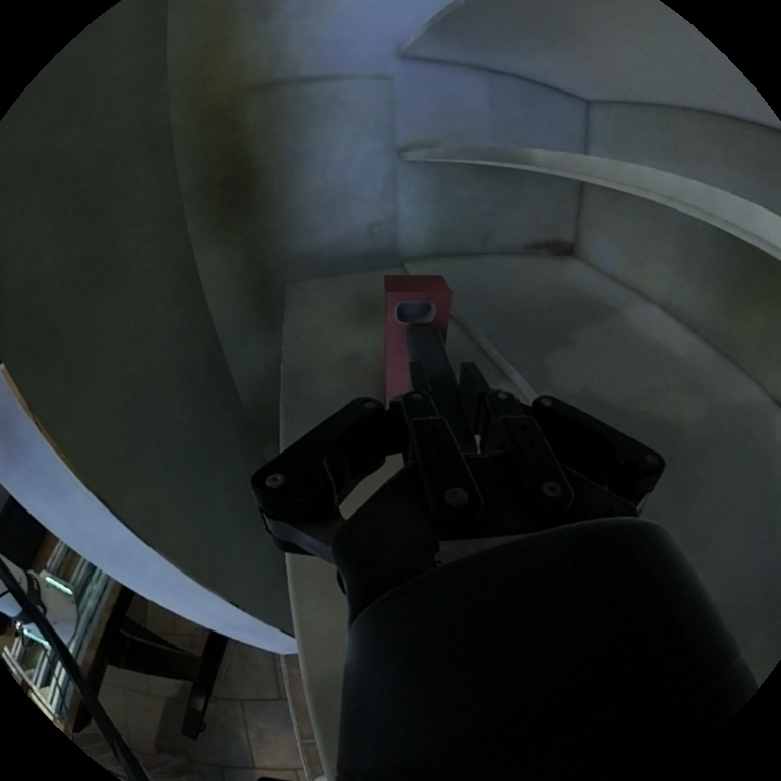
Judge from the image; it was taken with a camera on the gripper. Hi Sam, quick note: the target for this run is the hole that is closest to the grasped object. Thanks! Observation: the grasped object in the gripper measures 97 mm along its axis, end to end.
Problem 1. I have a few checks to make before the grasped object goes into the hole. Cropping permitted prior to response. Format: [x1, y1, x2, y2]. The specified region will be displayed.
[340, 270, 500, 430]
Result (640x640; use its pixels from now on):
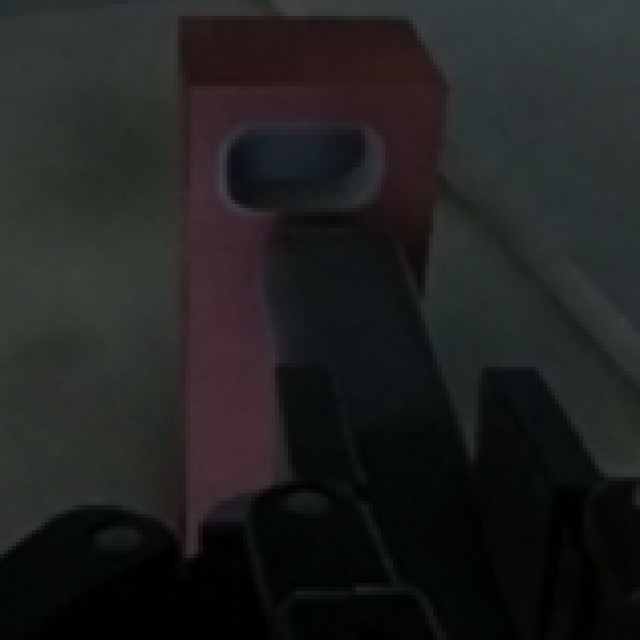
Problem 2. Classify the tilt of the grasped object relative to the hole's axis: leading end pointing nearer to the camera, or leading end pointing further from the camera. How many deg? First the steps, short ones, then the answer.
Leading end at (324, 249)
50 mm back along its center line: (387, 477)
If it were straight, that would be at (375, 433)
The difference has a component of 49.5 px further from the camera
At about 5.59 px/mm, that's 49.5 / 5.59 = 8.9 mm
Its back end leans asin(8.9 / 50) = 10° that way, so its leading end points nearer to the camera
=> 10° nearer
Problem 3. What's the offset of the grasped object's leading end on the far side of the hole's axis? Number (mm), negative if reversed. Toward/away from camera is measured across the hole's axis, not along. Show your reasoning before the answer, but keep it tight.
Leading end at (324, 249), hole at (301, 169)
Gap along the axis ≈ 2.6 mm
Pushed straight in, it lands at (322, 241)
Its miss has a component of 75.1 px further from the camera
Scale that way ≈ 5.31 px/mm
Offset = 75.1 / 5.31 = 14.1 mm
=> 14.1
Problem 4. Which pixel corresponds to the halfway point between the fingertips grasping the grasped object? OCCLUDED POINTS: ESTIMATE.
(406, 437)
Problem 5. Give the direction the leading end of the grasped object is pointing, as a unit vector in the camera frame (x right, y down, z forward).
[-0.11, -0.75, 0.65]
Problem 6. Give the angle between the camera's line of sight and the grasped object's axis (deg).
41
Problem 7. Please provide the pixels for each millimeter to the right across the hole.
6.2
